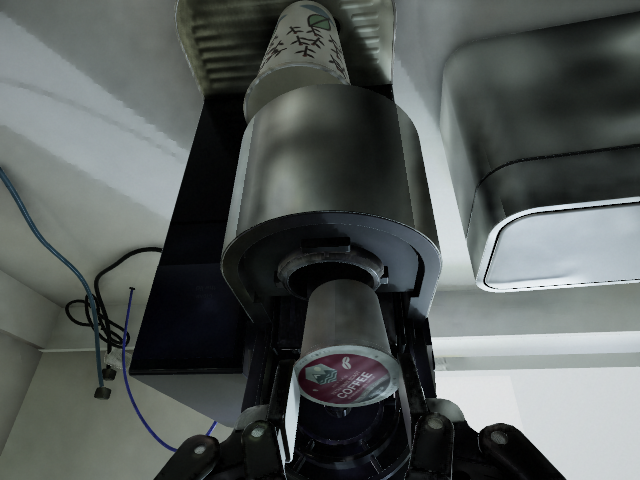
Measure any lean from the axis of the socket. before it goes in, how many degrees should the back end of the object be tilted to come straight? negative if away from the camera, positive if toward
-17.2°
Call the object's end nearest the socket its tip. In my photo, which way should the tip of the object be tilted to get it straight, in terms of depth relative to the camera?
Toward the camera
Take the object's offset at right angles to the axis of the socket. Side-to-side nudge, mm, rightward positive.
-6.6 mm
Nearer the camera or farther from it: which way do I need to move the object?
Nearer the camera.
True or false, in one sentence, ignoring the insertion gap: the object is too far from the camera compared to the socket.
True, it is too far from the camera.
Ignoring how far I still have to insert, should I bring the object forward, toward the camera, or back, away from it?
I should bring it forward.
